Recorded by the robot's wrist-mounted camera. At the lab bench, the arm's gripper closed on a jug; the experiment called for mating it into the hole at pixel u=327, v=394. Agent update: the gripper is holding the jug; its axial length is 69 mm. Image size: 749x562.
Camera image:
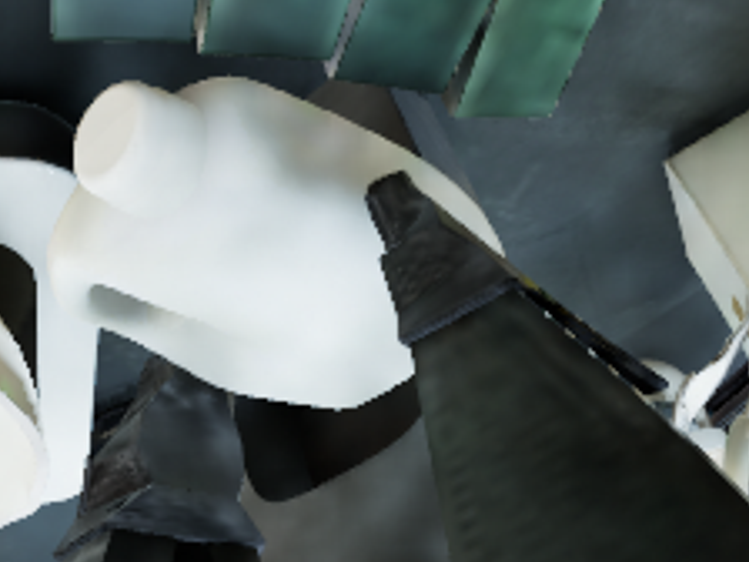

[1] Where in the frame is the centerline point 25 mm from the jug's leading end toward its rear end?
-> (310, 267)
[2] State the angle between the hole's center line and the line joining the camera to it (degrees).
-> 41
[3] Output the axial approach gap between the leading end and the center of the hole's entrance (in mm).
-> 3.4
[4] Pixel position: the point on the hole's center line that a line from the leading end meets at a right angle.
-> (315, 390)
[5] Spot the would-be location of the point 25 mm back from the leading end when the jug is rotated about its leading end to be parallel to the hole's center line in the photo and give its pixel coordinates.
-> (299, 244)
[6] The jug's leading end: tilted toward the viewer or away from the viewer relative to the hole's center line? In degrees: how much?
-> 9 degrees away
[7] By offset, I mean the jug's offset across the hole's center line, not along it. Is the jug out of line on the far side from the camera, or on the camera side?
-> On the camera side, 7.8 mm.
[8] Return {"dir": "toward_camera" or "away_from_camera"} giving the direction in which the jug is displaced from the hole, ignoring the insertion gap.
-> {"dir": "toward_camera"}
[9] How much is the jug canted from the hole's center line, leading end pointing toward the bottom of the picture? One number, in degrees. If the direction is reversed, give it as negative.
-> -6
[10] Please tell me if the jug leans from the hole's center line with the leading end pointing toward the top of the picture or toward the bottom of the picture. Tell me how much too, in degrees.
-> 6 degrees up
